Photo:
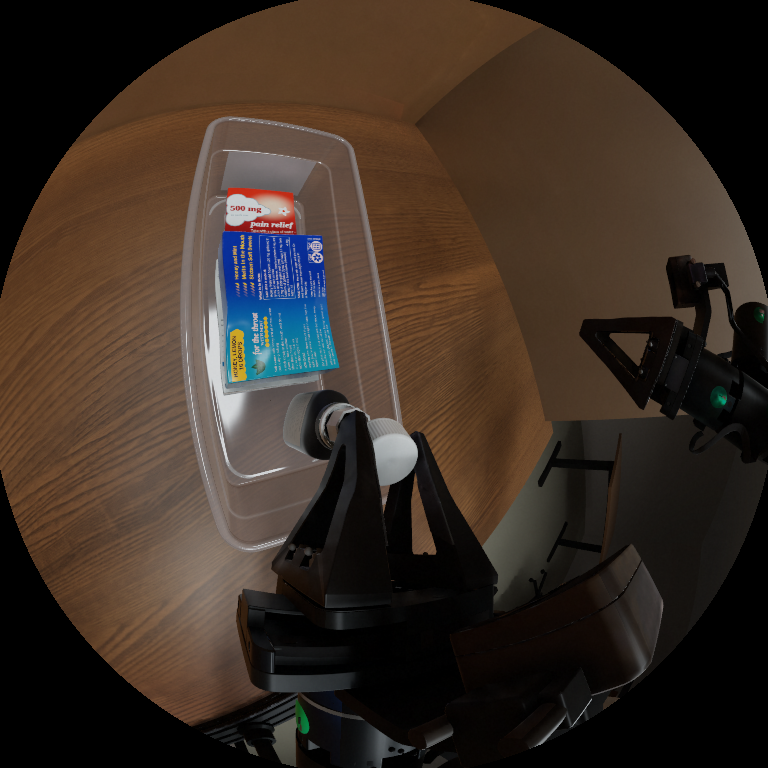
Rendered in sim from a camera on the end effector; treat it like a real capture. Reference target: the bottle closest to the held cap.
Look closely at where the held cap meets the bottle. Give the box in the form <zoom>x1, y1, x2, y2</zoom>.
<zoom>310, 380, 430, 500</zoom>
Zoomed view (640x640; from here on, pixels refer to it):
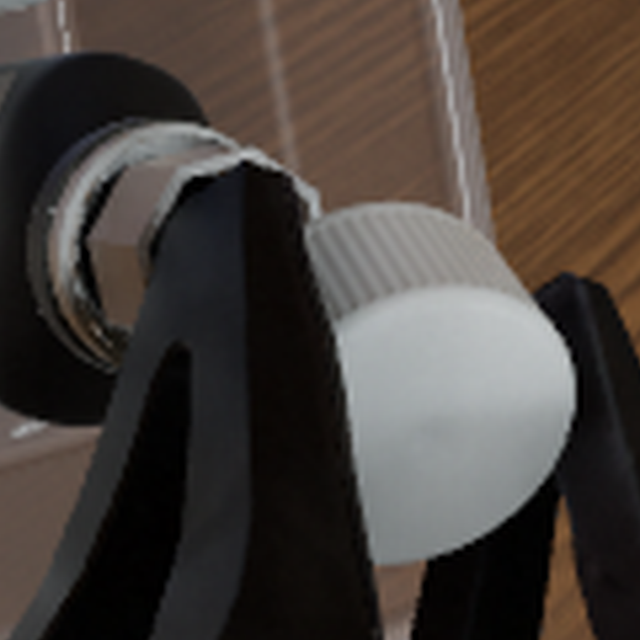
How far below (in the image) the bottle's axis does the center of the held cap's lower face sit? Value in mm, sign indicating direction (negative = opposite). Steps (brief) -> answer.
Leading end at [366, 343], bottle at [238, 261]
Gap along the axis ≈ 23.5 mm
Pushed straight on, it lands at [242, 319]
Its miss has a component of 56.9 px down in the image
Scale that way ≈ 9.35 px/mm
Offset = 56.9 / 9.35 = 6.1 mm
Answer: 6.1
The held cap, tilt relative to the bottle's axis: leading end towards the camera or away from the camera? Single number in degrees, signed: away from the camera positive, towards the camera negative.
10
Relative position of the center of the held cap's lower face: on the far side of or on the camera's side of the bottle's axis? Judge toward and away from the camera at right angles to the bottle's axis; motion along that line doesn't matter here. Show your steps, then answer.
Leading end at [366, 343], bottle at [238, 261]
Gap along the axis ≈ 23.5 mm
Pushed straight on, it lands at [242, 319]
Its miss has a component of 13.6 px away from the camera
Scale that way ≈ 8.18 px/mm
Offset = 13.6 / 8.18 = 1.7 mm
Answer: far side
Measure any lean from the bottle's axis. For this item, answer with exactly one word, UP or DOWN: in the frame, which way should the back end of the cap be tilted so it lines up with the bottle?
UP
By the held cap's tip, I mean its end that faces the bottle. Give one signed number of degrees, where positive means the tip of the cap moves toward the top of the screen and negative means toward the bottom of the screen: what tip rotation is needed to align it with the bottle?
-26
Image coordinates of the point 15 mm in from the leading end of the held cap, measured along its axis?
[420, 433]
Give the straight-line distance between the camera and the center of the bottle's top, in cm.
15.4 cm
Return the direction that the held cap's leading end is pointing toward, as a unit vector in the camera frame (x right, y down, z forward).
[-0.32, -0.32, 0.89]
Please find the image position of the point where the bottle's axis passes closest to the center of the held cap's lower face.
[361, 276]
